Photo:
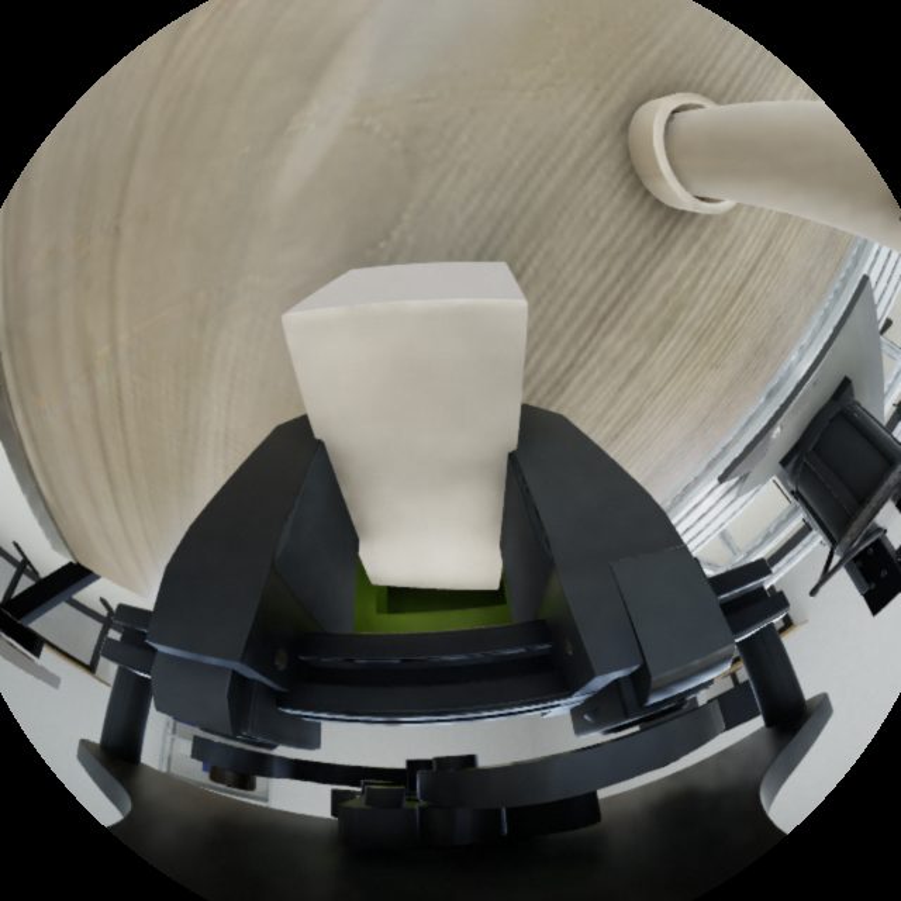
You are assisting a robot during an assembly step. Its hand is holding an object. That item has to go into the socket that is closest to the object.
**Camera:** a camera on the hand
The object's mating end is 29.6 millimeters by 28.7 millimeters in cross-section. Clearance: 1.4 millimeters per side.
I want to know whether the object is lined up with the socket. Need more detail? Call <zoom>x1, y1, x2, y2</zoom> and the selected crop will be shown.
<zoom>100, 200, 590, 690</zoom>
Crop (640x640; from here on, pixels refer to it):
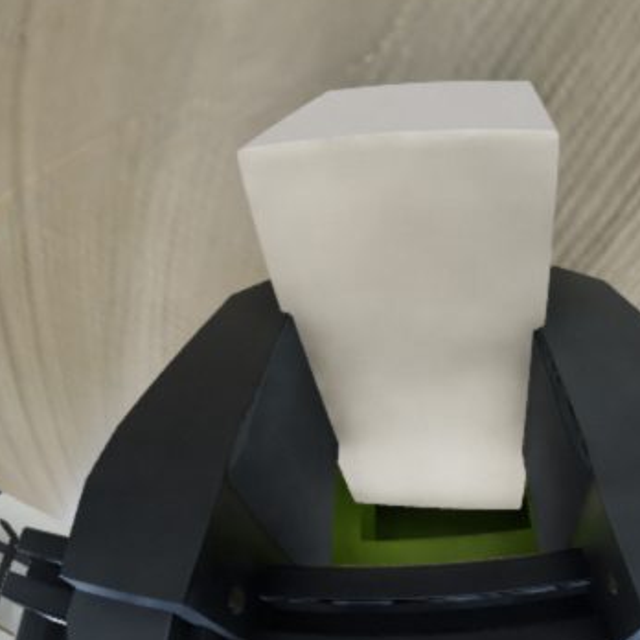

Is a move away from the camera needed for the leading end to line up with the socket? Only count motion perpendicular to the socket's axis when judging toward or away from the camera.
no

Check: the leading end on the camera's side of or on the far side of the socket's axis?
far side

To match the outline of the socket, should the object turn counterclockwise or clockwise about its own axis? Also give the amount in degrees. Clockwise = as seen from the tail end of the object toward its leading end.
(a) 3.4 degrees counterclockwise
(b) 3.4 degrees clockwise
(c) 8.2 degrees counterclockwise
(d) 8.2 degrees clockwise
c

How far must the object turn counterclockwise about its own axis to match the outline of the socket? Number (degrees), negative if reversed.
8.2

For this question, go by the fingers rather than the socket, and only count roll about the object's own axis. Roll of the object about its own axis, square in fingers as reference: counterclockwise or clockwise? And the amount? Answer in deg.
7.4 degrees clockwise

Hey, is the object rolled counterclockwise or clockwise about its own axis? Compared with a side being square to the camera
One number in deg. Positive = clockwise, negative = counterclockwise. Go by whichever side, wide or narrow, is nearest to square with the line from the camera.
9.6

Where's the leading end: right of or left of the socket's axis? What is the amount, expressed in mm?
1 mm left

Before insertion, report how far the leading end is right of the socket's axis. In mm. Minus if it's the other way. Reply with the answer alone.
-1
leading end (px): [442, 446]
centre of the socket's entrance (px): [447, 462]
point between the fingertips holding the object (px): [422, 332]
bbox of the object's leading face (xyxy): [354, 390, 520, 512]
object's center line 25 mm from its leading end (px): [432, 351]
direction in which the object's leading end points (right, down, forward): [0.04, 0.77, 0.63]
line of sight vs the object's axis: 36.1 degrees

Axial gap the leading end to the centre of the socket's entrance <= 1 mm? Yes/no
yes
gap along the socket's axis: 1 mm
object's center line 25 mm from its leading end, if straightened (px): [434, 351]
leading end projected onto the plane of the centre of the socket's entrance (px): [442, 449]
